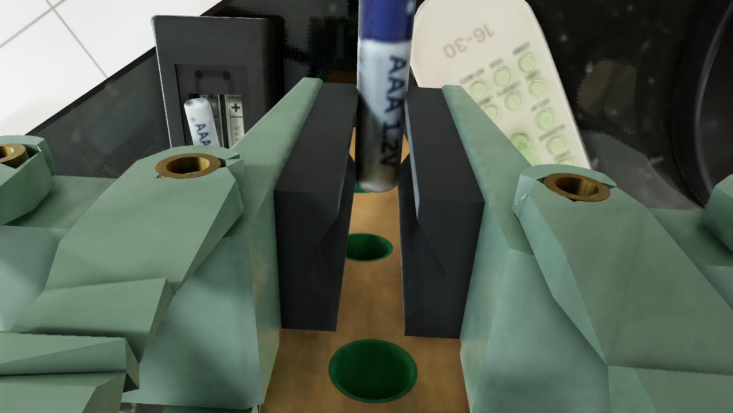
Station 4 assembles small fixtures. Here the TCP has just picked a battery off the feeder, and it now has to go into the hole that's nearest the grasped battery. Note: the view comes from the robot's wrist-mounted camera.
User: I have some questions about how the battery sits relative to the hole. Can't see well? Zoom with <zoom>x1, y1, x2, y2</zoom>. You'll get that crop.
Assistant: <zoom>230, 0, 520, 290</zoom>
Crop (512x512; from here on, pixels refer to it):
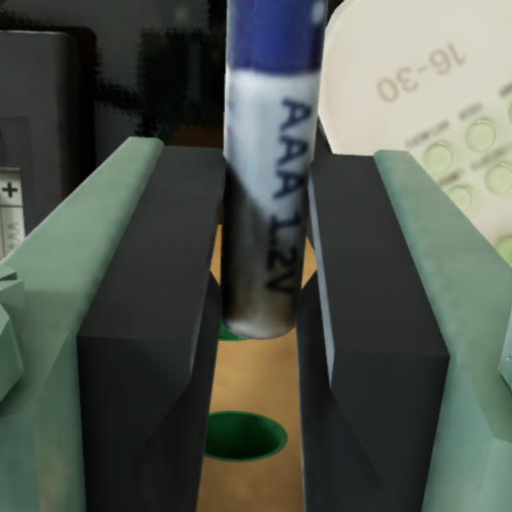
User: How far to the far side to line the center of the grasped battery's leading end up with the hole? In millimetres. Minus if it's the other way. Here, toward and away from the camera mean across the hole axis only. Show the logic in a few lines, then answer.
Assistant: Leading end at (258, 321), hole at (234, 434)
Gap along the axis ≈ 16.6 mm
Pushed straight in, it lands at (252, 434)
Its miss has a component of 1.6 px to the far side
Scale that way ≈ 3.49 px/mm
Offset = 1.6 / 3.49 = 0.5 mm
Answer: -0.5
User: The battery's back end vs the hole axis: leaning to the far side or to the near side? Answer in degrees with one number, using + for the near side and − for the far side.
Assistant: 12
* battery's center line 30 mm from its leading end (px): (272, 91)
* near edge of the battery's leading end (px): (257, 344)
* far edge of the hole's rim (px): (236, 413)
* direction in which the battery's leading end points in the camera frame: [-0.04, 0.81, 0.59]
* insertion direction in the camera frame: [-0.04, 0.91, 0.40]
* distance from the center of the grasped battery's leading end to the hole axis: 2.4 mm
